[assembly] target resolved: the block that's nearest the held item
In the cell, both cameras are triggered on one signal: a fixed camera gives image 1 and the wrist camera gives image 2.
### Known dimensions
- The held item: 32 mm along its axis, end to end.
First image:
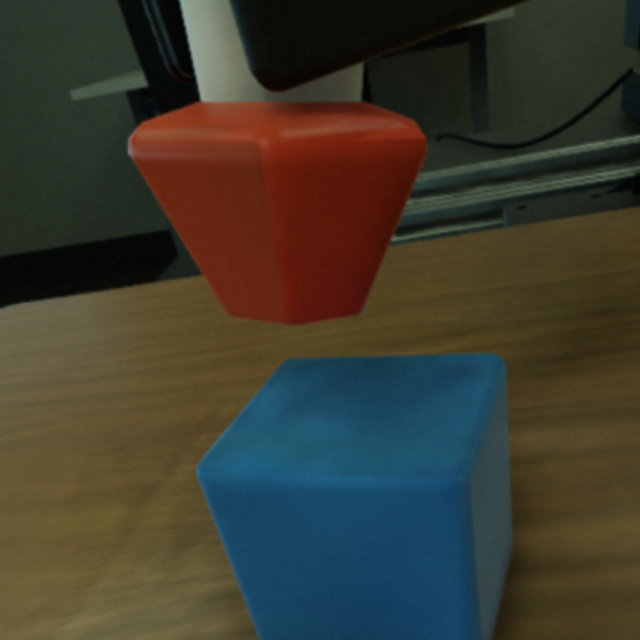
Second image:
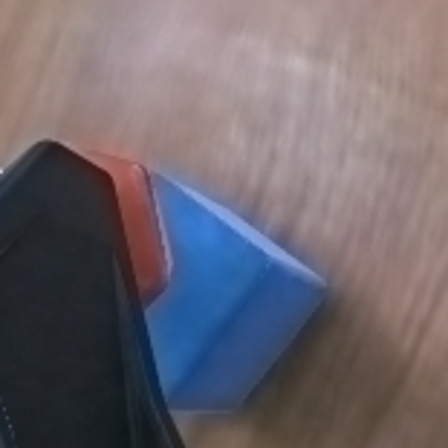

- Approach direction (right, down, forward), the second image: [0.58, 0.27, 0.77]
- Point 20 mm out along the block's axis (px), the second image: (75,264)
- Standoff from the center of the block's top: 11 mm
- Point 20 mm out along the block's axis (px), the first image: (318,210)
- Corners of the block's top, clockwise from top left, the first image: (282,354), (507,347), (462,473), (182,467)
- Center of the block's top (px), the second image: (149,286)
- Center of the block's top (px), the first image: (355,403)
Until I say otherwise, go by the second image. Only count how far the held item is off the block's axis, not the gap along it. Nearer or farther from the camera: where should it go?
farther
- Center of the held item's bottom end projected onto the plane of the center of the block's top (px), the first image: (319,404)
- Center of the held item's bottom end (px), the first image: (296,307)
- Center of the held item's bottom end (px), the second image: (127,249)
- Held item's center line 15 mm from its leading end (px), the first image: (284,138)
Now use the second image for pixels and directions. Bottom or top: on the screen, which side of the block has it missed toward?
top
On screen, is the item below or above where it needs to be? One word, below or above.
above
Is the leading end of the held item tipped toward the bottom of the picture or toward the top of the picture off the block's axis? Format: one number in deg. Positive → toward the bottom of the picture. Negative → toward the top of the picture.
-9
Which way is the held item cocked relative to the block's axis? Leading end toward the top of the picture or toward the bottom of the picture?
Up
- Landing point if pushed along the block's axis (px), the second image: (164,262)
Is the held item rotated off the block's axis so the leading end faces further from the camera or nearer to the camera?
Further
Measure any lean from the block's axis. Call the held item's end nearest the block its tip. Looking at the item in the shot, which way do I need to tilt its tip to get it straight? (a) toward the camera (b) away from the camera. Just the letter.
a
